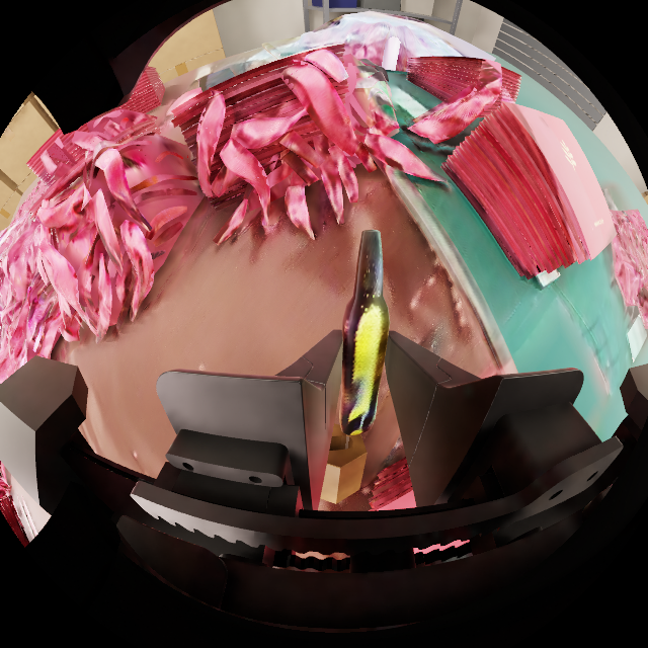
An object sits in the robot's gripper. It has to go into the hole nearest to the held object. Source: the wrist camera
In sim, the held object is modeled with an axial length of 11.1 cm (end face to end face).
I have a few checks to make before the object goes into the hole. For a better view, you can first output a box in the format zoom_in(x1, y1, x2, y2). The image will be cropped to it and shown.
zoom_in(290, 320, 450, 480)
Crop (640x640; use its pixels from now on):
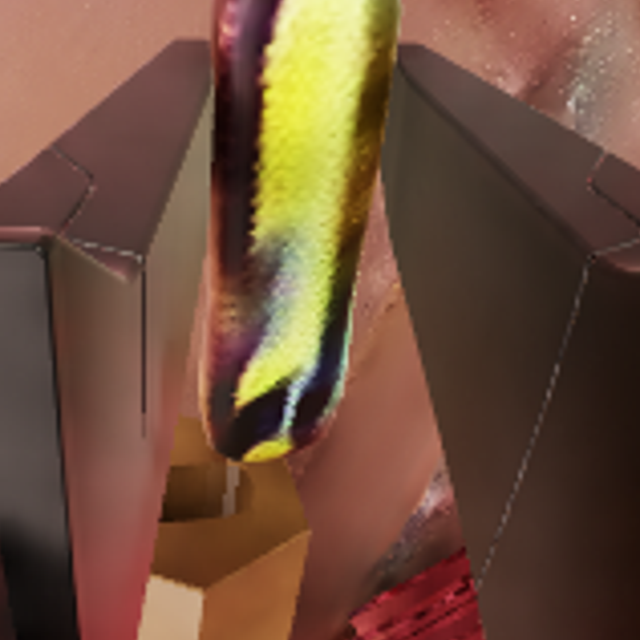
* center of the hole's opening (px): (182,492)
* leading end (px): (263,448)
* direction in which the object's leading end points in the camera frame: [0.02, 0.85, 0.53]
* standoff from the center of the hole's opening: 3.4 mm
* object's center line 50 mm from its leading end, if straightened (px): (300,142)
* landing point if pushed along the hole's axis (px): (261,465)

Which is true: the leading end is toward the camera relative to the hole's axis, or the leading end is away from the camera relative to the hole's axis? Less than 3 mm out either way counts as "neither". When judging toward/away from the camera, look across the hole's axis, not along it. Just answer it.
away

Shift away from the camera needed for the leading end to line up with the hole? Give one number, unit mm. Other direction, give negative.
-7.4

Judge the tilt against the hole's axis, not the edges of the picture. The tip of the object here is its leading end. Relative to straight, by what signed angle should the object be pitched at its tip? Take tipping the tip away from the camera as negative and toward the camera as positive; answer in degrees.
+14°

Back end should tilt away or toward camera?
away
